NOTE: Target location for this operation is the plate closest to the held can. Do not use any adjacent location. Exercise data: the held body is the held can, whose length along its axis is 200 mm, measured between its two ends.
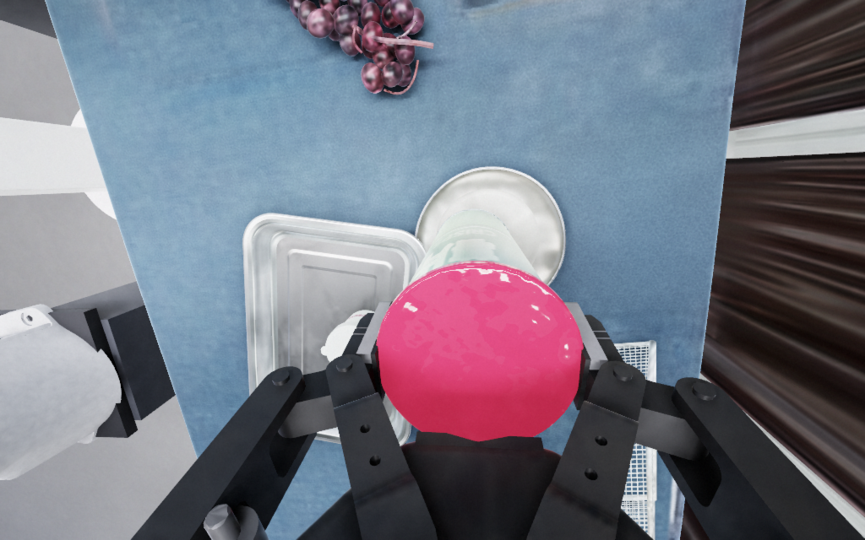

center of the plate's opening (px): [488, 244]
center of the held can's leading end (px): [472, 247]
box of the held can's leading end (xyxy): [434, 208, 511, 283]
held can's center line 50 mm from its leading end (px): [473, 260]
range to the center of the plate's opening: 32.0 cm
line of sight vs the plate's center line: 11°
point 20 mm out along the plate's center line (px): [489, 249]
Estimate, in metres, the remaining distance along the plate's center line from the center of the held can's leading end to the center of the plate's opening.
Hard to tell from nearly end-on: about 0.0050 to 0.0380 m. A side view would settle it.
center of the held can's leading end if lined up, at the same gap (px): [489, 246]
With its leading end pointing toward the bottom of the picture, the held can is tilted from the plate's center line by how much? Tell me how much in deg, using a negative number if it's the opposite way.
0
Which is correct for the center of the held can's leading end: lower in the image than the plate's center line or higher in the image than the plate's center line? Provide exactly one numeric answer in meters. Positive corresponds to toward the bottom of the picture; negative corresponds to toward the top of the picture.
+0.0007
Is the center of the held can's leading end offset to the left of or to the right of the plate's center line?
left
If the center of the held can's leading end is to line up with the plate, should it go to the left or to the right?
right
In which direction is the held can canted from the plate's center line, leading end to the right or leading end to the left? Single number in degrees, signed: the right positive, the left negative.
0
